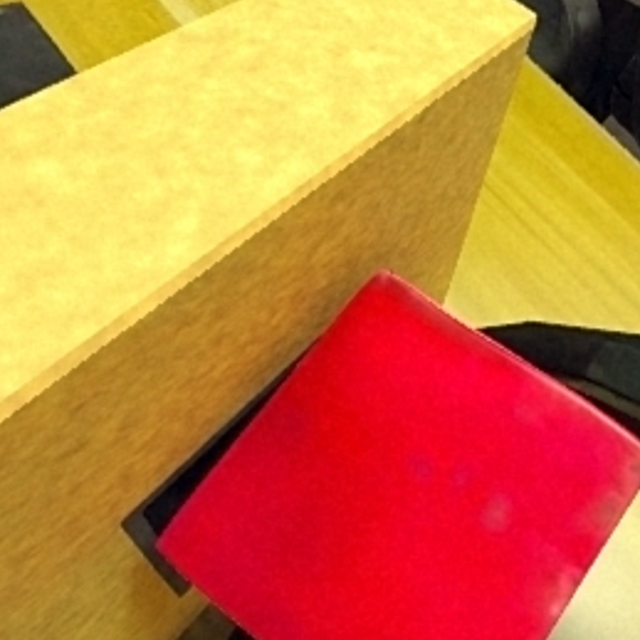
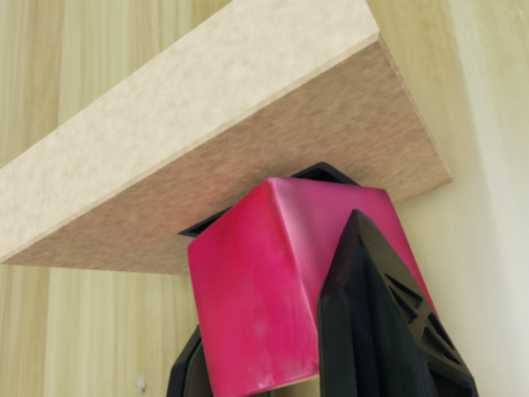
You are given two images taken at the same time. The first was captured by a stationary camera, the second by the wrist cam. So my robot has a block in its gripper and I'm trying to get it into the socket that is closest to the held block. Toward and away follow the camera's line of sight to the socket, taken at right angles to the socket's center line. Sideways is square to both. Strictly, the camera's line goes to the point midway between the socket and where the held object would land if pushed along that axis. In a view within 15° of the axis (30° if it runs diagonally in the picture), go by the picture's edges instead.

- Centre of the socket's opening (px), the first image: [284, 439]
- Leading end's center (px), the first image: [322, 414]
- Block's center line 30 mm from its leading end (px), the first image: [497, 545]
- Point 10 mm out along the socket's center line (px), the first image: [336, 480]
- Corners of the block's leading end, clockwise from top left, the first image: [382, 257], [428, 334], [278, 530], [144, 548]
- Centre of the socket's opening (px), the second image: [285, 214]
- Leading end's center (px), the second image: [285, 217]
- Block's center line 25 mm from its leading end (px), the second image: [312, 310]
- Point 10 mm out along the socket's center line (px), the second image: [296, 246]
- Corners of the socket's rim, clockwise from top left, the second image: [187, 231], [319, 165], [369, 199], [262, 246]
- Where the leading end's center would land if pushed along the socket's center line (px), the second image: [280, 203]
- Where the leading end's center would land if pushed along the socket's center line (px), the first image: [300, 396]
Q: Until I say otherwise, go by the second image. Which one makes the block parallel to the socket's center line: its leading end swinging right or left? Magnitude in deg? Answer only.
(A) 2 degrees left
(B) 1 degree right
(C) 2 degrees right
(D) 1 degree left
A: A
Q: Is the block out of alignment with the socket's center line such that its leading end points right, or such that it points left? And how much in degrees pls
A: Right, 2 degrees
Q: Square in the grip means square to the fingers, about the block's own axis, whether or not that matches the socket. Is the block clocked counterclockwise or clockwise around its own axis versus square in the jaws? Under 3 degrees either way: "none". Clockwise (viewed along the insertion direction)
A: Counterclockwise
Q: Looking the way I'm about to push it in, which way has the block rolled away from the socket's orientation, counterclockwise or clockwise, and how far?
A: Counterclockwise, 22°.
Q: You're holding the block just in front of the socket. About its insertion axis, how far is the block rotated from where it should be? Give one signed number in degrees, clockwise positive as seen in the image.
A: -22°
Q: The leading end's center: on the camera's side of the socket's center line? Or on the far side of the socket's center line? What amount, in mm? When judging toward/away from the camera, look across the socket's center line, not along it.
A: Camera's side, 10.0 mm
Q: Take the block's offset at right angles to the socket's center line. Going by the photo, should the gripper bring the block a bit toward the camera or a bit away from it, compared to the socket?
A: A bit away from the camera, 10.0 mm.
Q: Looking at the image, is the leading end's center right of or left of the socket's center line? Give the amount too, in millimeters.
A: Left, 0.4 mm
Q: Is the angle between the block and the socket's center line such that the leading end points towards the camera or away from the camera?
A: Away
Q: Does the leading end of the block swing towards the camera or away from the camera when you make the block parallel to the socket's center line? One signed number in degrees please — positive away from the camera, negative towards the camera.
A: -3
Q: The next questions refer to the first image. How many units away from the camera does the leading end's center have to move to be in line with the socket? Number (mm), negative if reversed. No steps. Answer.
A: 8.1
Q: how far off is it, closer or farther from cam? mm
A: closer, 8.1 mm
